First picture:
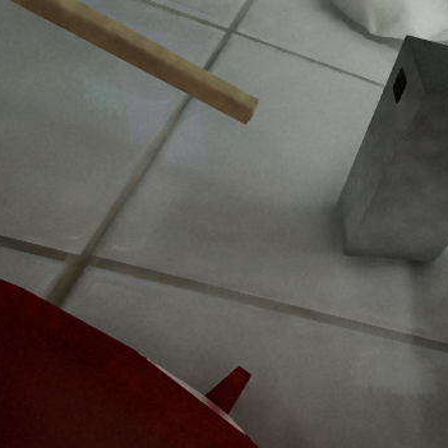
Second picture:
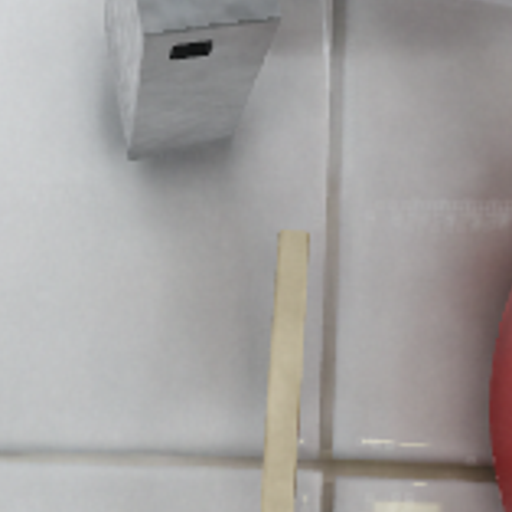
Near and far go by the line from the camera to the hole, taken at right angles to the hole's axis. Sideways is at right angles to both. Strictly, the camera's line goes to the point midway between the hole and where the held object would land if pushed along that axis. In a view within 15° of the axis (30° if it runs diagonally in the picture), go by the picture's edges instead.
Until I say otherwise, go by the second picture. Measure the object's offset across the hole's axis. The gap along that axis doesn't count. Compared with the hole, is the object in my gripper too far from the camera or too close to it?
It's too far from the camera.
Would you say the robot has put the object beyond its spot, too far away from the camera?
Yes
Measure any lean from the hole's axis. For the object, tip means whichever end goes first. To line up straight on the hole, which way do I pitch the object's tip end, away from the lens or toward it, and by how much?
Toward the lens, 14°
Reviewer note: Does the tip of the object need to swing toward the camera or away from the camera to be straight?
The tip needs to swing 14° toward the camera.
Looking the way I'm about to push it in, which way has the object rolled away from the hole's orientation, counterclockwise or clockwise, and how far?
Counterclockwise, 10°.
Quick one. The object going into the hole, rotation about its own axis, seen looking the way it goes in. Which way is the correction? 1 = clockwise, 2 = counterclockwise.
1
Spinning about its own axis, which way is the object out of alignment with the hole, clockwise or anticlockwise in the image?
It's out anticlockwise.
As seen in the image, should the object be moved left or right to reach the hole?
Left
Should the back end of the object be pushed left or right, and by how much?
Right, 14°
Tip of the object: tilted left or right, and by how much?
Right by 14°
